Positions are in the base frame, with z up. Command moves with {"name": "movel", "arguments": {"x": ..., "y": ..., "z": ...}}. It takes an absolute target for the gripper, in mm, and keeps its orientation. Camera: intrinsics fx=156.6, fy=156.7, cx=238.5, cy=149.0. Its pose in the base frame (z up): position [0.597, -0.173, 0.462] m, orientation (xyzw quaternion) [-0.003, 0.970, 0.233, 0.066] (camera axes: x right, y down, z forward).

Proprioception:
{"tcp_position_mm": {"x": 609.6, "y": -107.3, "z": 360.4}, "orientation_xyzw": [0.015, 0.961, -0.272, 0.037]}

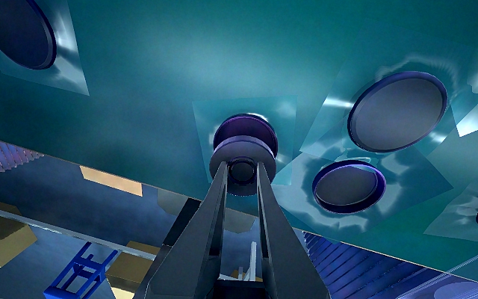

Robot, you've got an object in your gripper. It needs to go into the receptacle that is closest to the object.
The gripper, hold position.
{"name": "movel", "arguments": {"x": 609.6, "y": -107.3, "z": 360.4}}
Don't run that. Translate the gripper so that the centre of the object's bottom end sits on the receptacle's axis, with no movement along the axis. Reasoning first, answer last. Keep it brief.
Now at {"x": 609.6, "y": -107.3, "z": 360.4}
Move by {"x": -0.3, "y": -7.6, "z": 0.0}
x: 609.6 - 0.3 = 609.3
y: -107.3 - 7.6 = -114.9
z: 360.4 + 0.0 = 360.4
Final answer: {"name": "movel", "arguments": {"x": 609.3, "y": -114.9, "z": 360.4}}
